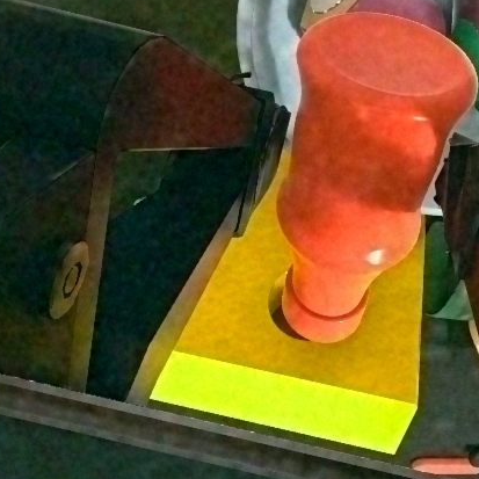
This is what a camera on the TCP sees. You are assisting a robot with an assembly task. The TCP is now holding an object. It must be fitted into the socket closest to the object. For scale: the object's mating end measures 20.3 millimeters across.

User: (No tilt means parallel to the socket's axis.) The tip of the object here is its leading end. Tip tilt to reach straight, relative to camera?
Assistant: 6° away from the camera.

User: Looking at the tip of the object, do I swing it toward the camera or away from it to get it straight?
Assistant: Away

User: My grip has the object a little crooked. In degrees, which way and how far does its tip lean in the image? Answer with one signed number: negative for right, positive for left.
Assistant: 4°

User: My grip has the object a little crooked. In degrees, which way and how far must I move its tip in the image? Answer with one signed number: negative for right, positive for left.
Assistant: -4°

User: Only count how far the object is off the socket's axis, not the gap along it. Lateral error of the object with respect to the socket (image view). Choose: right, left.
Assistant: Right

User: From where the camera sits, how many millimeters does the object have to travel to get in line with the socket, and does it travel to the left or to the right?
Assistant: 3.8 mm, to the left

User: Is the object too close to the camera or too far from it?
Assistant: Too close

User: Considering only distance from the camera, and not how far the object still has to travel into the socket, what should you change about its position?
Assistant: Move it farther from the camera

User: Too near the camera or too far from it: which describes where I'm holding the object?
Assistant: Too near the camera.
